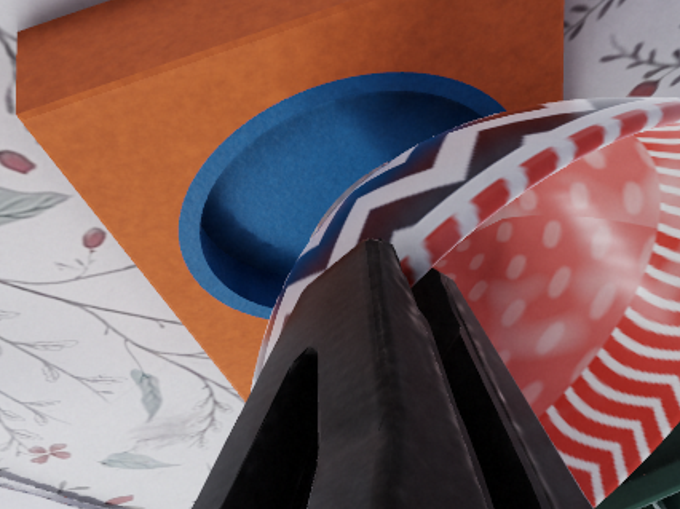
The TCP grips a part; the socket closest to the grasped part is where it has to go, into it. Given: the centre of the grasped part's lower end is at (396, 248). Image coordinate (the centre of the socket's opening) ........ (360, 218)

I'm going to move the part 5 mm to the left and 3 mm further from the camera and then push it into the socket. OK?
No. Tilt the part's back end 18° to the left and 5° further from the camera, pivoting on its leading end. Then make that move, and slide it straight in.

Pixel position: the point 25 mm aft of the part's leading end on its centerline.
(463, 316)

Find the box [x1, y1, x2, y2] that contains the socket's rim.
[200, 91, 509, 312]

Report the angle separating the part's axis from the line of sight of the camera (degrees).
51

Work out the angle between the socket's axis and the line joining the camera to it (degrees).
50

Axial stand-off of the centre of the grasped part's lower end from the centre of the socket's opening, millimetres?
14 mm

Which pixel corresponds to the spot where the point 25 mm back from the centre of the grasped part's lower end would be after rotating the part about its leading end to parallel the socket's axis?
(430, 340)

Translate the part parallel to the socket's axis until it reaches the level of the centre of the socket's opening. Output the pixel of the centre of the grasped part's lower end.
(379, 203)
